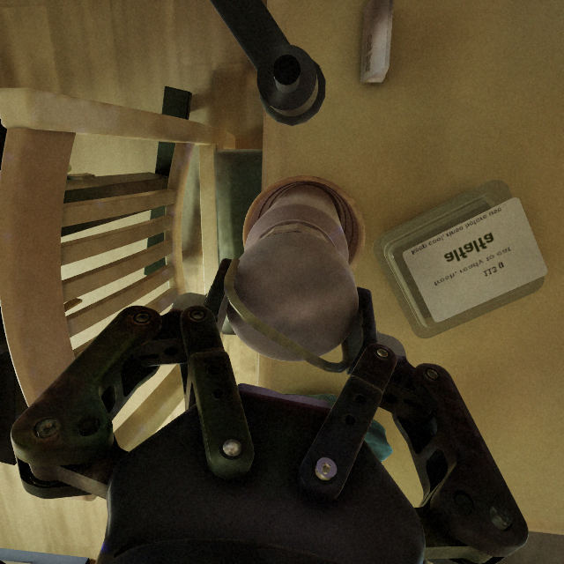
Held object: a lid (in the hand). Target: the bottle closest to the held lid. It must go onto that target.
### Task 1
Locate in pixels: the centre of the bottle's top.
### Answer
[291, 274]
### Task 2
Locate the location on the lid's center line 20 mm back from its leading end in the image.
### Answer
[290, 311]
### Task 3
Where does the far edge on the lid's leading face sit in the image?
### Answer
[281, 340]
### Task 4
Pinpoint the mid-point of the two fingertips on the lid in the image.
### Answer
[293, 283]
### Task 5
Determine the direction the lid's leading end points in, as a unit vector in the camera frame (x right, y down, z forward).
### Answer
[0.06, -0.45, 0.89]
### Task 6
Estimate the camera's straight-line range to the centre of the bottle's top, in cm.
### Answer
22.7 cm
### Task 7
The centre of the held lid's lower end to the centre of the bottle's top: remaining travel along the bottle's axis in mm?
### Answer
36.9 mm
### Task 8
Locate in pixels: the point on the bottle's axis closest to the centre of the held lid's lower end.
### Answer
[286, 295]
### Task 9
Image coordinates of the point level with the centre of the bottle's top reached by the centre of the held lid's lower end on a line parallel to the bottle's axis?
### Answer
[296, 269]
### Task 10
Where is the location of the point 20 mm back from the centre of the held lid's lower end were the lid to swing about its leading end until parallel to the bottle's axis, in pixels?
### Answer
[289, 304]
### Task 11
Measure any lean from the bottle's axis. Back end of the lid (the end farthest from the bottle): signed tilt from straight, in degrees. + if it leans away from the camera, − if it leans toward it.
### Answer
9°
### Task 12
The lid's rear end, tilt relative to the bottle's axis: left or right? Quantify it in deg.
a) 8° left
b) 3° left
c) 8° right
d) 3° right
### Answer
d
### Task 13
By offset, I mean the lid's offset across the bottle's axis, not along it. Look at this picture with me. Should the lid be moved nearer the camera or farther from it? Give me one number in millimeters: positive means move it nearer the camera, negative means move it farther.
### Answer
-3.1 mm
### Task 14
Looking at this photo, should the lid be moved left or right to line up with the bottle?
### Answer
It should be moved left.
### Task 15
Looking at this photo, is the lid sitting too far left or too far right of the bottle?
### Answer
It's sitting too far right.
